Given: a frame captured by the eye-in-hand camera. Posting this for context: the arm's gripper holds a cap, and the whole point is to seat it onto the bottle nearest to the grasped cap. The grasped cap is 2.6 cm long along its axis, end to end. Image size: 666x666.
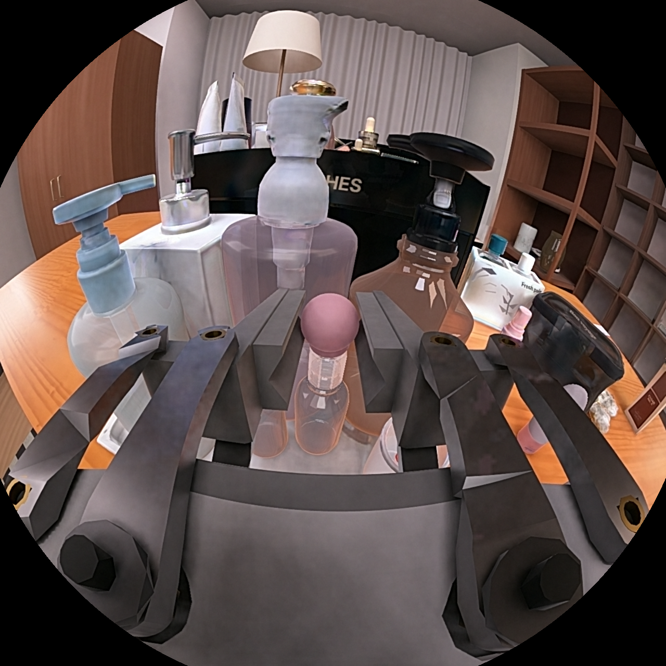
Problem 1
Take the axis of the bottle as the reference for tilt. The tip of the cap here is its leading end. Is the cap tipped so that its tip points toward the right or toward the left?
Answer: Its tip points toward the right.

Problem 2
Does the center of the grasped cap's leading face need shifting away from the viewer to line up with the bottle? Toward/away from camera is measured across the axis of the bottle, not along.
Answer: No

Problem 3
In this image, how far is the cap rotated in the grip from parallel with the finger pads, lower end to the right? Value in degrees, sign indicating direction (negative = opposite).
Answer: 0

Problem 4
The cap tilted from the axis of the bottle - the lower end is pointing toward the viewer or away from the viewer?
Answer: Away

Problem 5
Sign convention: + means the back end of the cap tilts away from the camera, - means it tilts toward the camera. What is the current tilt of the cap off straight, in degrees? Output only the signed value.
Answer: -10

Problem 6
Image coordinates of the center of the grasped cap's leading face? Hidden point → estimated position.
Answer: (329, 341)

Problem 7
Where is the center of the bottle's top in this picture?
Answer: (328, 347)

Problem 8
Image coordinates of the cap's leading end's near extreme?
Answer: (327, 358)

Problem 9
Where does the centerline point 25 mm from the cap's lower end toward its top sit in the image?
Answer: (330, 301)

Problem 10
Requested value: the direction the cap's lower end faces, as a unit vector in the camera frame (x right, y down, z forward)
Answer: [-0.03, 0.66, 0.75]

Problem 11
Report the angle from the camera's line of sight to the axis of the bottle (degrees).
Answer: 47°

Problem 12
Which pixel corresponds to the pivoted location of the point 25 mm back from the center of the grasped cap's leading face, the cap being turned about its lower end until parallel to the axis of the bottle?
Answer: (335, 296)
